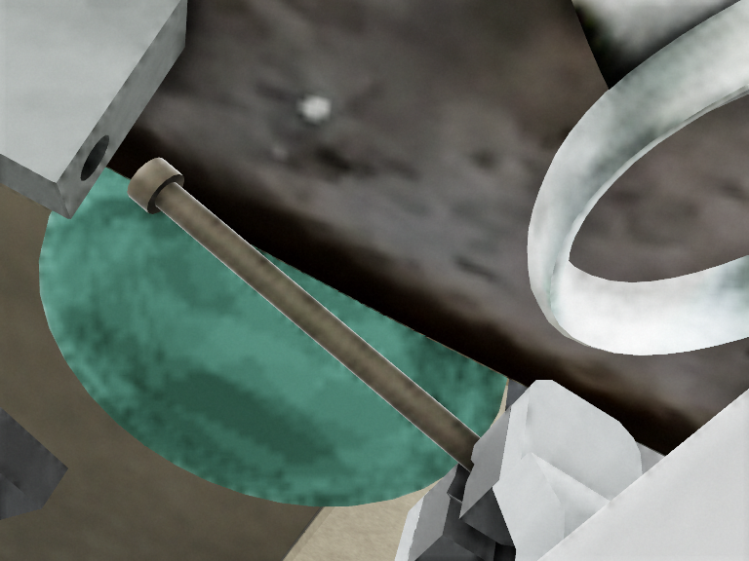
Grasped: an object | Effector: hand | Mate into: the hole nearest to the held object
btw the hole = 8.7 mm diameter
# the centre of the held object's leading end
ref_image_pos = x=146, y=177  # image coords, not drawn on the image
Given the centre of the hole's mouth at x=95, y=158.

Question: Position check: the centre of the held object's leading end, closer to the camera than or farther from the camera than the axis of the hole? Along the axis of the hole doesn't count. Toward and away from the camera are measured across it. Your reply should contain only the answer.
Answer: Closer

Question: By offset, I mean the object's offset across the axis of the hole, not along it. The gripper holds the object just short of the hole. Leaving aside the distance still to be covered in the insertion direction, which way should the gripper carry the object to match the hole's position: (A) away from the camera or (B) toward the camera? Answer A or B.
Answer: A

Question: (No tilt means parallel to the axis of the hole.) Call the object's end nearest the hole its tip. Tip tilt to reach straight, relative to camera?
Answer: 14° toward the camera.

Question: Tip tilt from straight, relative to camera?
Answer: 14° away from the camera.

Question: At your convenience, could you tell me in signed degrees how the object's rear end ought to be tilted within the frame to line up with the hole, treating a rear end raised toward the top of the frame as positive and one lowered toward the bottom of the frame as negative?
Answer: +11°

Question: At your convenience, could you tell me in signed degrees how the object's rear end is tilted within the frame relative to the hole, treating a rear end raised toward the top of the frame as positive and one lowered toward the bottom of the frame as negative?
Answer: -11°

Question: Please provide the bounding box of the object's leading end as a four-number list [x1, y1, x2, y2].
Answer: [127, 157, 164, 197]

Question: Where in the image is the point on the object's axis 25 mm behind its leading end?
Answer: x=266, y=278

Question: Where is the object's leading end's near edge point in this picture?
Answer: x=137, y=171

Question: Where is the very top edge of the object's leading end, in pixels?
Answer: x=162, y=158

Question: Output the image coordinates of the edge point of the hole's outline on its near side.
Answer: x=88, y=154

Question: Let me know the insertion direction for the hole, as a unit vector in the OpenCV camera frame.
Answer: [-0.87, -0.48, -0.13]

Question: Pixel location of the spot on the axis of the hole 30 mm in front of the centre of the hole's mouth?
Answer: x=255, y=246

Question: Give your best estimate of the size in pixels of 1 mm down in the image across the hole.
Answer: 6.0

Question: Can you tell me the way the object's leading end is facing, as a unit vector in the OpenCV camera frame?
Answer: [-0.77, -0.63, 0.12]

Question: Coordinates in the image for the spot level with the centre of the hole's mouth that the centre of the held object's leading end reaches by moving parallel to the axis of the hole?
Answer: x=85, y=144
